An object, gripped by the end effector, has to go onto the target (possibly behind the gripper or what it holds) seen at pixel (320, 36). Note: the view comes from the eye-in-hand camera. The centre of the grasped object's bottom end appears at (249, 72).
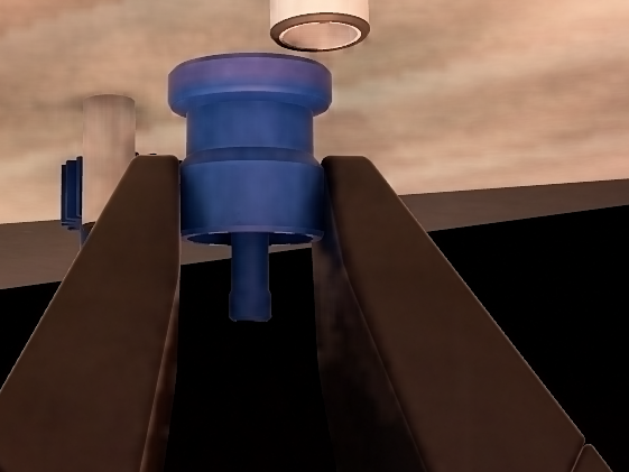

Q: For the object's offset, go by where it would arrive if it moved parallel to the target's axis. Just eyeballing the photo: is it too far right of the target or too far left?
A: It's too far left.

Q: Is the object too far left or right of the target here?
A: left

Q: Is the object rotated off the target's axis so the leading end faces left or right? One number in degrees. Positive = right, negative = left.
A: 1

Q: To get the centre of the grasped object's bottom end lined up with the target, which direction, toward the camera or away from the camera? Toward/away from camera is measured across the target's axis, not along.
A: toward

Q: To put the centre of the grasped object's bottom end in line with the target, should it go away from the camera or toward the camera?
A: toward

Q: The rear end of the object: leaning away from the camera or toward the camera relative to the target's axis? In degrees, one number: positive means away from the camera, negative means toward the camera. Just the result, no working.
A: 5

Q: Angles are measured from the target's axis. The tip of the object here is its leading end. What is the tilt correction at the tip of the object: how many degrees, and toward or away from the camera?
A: 5° away from the camera
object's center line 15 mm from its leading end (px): (249, 241)
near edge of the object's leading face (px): (246, 51)
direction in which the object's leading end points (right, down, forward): [0.01, -0.99, 0.14]
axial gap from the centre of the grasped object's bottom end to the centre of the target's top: 1.5 mm
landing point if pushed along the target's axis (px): (249, 55)
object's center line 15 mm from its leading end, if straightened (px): (253, 239)
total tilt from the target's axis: 5 degrees
